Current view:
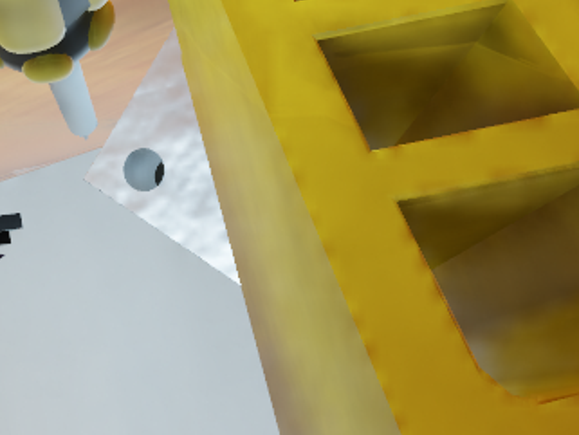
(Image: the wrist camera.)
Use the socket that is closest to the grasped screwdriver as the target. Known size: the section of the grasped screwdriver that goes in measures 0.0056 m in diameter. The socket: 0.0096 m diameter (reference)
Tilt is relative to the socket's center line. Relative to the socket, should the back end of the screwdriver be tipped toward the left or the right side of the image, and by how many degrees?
Toward the left side, 13 degrees

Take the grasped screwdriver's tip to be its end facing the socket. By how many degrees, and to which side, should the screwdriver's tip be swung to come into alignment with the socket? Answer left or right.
13 degrees, right

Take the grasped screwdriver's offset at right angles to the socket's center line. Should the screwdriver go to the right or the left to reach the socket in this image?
The right

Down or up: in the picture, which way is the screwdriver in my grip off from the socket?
up

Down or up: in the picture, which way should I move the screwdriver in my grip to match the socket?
down

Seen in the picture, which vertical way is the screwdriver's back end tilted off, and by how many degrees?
Up, 5°

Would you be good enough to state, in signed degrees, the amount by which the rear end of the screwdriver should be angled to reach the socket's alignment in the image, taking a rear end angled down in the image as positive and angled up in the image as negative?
+5°

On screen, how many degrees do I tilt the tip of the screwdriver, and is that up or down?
5°, up
